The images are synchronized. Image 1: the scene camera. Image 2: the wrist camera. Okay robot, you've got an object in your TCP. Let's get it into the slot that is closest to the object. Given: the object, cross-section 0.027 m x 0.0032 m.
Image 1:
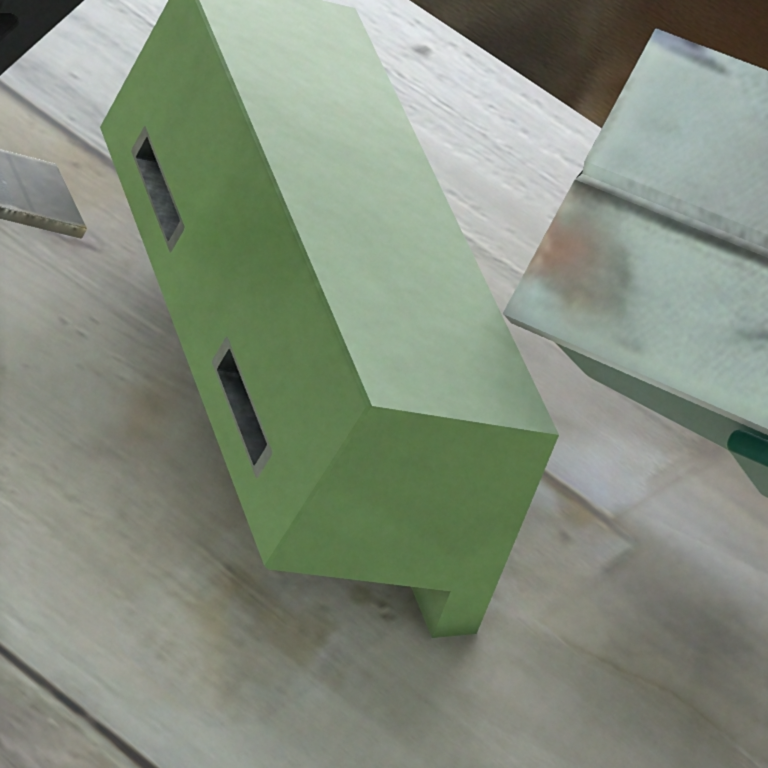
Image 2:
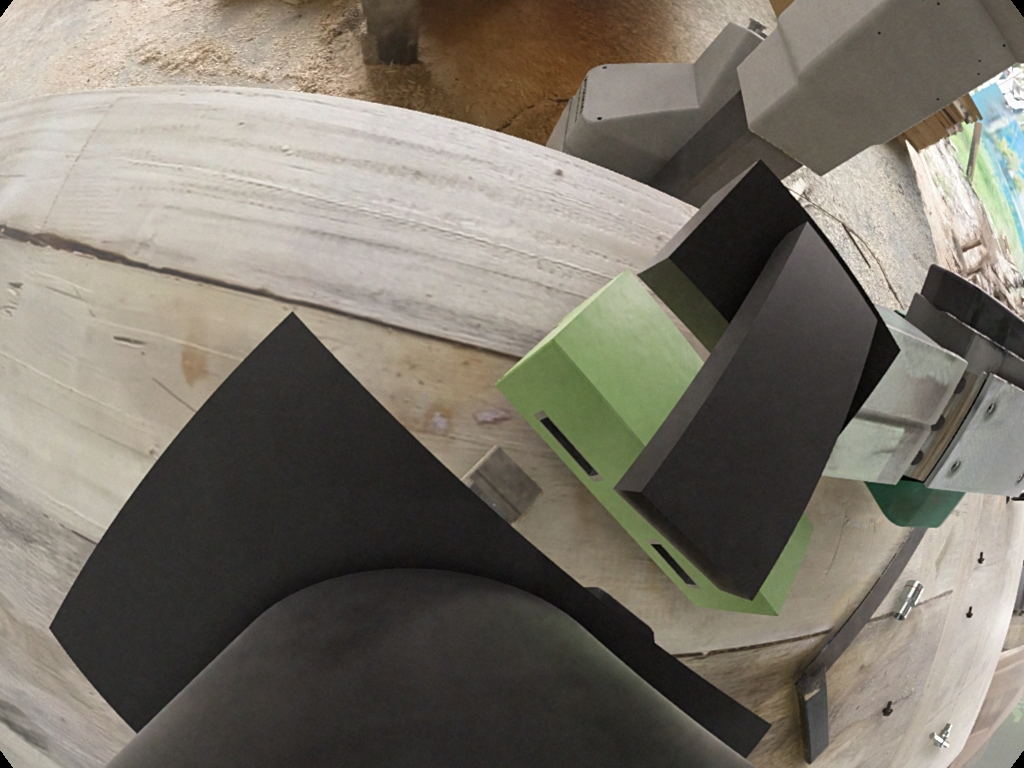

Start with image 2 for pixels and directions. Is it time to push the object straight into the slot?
Not yet. Swing the object's rear end 4° farther from the camera, pivoting on its leading end. Twist it 6° clockwise, as seen from its rear end. Shift the object 9 mm right and 11 mm closer to the camera. Then slide it straight in.
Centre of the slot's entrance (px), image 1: [157, 188]
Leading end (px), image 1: [69, 201]
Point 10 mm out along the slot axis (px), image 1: [119, 181]
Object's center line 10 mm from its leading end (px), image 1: [32, 191]
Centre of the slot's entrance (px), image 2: [569, 447]
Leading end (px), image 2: [519, 468]
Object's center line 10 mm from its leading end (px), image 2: [503, 486]
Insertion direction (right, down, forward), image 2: [0.64, -0.61, 0.47]
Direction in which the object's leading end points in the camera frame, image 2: [0.62, -0.58, 0.53]
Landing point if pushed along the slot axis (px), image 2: [544, 442]
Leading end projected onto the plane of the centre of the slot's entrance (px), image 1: [128, 212]
